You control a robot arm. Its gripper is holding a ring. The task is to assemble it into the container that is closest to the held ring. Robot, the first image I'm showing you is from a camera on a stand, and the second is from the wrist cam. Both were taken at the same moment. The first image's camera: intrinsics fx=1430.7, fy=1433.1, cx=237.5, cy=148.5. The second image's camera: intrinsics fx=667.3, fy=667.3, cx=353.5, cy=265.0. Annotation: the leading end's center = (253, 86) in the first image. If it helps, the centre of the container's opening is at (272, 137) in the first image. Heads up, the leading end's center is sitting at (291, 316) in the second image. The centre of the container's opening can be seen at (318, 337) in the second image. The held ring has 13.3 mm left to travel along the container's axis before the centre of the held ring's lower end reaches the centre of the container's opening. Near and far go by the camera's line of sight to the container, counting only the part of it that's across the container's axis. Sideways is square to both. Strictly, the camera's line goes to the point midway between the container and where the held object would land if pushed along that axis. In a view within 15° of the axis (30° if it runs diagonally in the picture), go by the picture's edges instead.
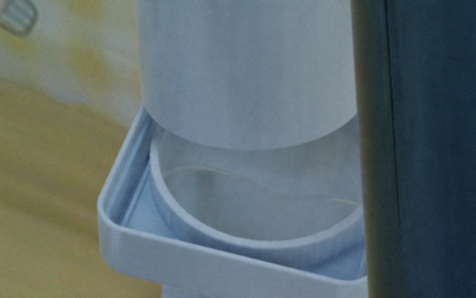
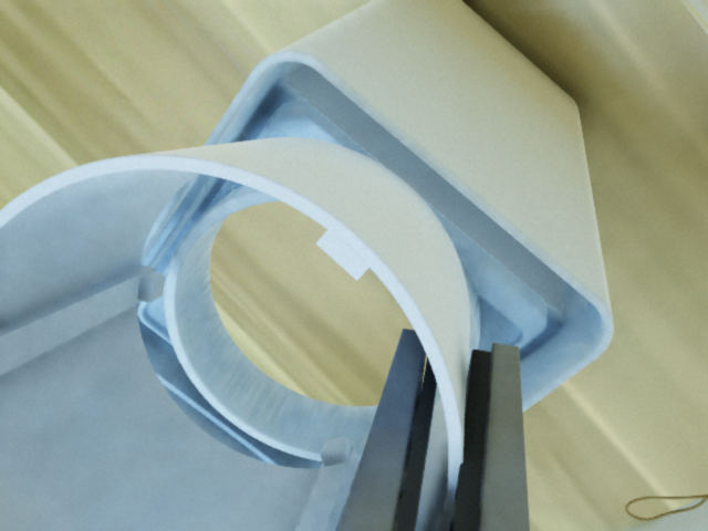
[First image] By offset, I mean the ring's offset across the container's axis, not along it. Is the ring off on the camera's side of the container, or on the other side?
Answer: the other side

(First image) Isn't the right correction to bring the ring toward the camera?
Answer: Yes

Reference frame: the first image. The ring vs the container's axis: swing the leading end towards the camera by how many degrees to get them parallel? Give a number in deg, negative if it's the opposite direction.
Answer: -15

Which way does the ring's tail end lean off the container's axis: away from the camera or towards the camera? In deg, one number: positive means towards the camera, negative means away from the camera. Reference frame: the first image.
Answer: -15

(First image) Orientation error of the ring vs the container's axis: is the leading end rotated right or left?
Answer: Right

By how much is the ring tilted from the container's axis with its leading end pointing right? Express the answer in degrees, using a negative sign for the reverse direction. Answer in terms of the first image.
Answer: 3
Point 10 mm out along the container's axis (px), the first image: (273, 118)
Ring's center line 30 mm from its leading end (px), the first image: (252, 14)
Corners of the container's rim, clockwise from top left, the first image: (188, 9), (433, 62), (370, 287), (93, 219)
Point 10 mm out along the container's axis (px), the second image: (306, 359)
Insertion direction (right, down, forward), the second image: [0.24, -0.45, 0.86]
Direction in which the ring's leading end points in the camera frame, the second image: [0.18, -0.22, 0.96]
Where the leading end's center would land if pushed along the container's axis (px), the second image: (308, 288)
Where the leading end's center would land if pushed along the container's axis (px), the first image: (252, 111)
